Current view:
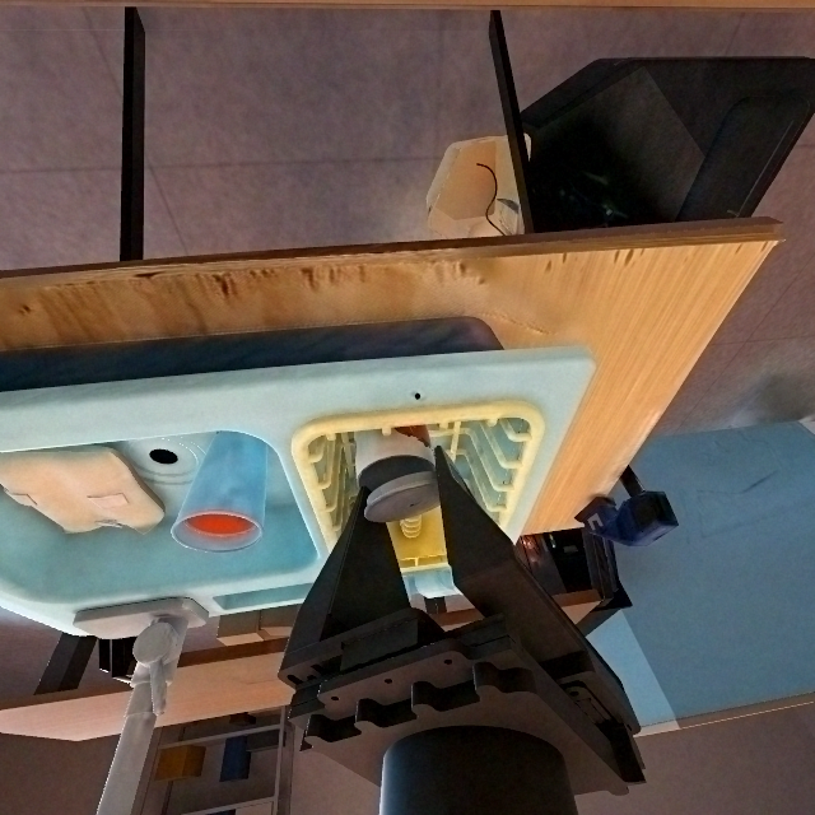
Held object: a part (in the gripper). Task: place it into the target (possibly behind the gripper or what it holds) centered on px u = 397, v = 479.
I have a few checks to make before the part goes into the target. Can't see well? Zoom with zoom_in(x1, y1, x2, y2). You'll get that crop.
zoom_in(320, 350, 490, 520)
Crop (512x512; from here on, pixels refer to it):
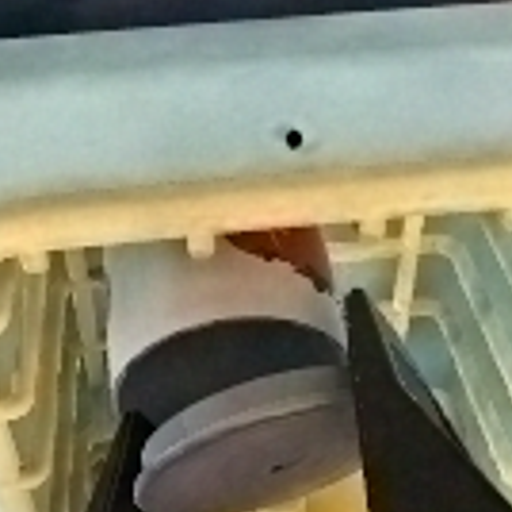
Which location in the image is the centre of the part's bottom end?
(263, 424)
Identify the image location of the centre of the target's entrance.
(233, 391)
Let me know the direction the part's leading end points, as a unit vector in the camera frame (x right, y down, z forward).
[-0.28, -0.81, 0.52]
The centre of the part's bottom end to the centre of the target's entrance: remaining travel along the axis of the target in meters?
0.0145 m
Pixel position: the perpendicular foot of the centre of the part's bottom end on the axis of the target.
(243, 461)
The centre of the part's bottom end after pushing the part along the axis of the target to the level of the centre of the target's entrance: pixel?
(251, 353)
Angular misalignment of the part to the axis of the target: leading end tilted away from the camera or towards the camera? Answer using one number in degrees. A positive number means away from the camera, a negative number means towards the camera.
-13
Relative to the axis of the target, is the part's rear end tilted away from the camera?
yes
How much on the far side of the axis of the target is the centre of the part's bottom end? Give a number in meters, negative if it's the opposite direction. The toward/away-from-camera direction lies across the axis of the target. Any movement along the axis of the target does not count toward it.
-0.0106
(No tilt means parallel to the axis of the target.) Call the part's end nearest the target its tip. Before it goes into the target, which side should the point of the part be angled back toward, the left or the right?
It should be angled back toward the right.
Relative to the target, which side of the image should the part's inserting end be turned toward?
Right
